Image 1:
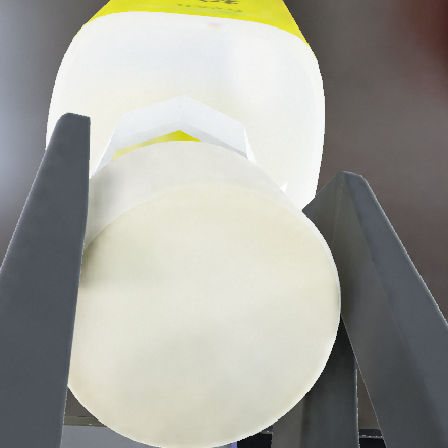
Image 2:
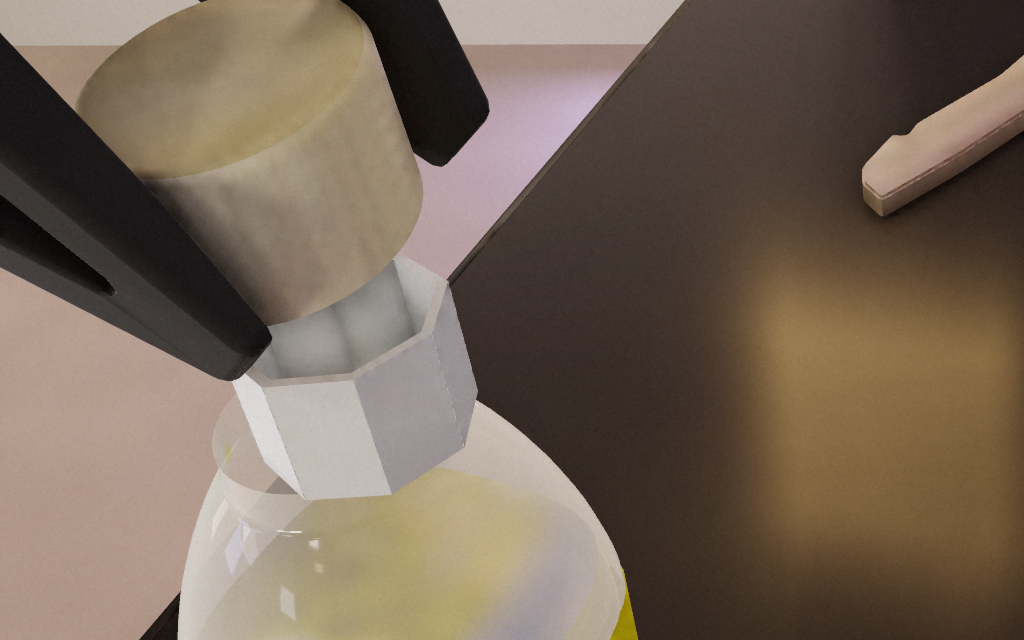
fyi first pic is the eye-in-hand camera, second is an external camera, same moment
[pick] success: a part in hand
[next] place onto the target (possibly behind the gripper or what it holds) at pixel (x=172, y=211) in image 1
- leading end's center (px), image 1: [176, 261]
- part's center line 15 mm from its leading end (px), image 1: [194, 305]
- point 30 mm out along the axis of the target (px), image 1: [160, 300]
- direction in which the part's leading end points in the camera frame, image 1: [-0.13, -0.27, 0.95]
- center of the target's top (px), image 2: [336, 315]
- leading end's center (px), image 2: [282, 221]
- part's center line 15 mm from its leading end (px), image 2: [234, 118]
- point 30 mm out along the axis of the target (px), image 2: [259, 91]
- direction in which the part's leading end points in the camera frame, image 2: [0.22, 0.68, 0.70]
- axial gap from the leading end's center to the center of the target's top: 14.1 mm
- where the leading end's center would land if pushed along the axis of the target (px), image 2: [317, 319]
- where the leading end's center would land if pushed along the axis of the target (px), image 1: [180, 223]
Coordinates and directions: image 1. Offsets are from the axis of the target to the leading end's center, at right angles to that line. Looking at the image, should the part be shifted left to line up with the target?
Yes
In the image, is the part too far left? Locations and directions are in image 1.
No
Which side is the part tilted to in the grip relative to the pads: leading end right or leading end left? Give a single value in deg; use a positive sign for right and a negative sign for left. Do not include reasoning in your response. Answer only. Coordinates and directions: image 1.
2
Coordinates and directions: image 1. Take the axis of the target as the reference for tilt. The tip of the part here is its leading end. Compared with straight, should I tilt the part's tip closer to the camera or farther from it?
Closer to the camera.
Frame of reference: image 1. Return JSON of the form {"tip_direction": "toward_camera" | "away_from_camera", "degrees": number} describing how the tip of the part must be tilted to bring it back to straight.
{"tip_direction": "toward_camera", "degrees": 5}
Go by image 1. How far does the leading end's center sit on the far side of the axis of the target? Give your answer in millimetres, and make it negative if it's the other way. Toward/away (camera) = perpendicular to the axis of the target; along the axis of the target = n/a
1.8
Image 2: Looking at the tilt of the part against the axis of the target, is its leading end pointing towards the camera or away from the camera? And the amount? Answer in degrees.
10 degrees away
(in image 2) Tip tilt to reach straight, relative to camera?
10° toward the camera.
